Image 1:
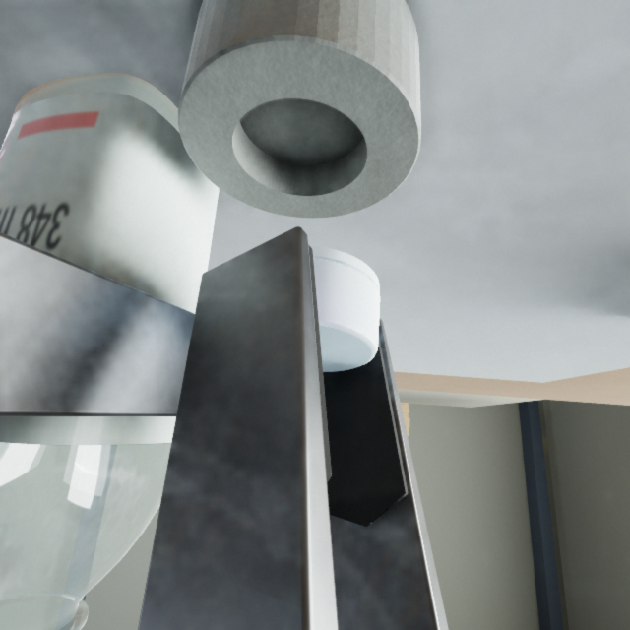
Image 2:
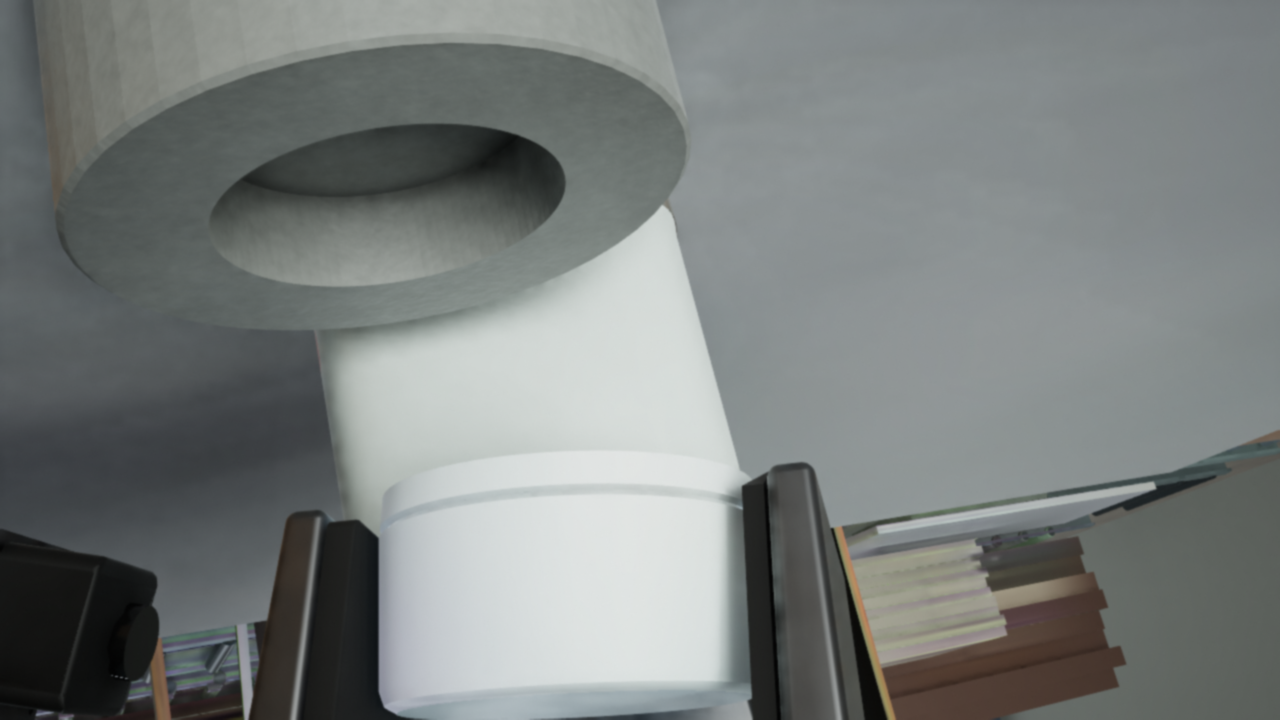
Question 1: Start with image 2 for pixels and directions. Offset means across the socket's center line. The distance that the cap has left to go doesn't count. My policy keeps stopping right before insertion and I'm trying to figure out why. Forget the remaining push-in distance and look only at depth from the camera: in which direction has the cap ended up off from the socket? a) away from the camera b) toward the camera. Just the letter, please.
b
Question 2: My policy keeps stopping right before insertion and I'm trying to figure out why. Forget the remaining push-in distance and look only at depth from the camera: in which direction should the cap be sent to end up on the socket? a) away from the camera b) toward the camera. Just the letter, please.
a
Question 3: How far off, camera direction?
3 mm too close to the camera.
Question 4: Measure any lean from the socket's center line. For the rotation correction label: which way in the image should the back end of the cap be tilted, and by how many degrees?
Right, 10°
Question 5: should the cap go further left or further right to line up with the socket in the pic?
further left
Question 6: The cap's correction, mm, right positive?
-12 mm
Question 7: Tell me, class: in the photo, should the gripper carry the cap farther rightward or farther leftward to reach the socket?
It should carry it farther leftward.
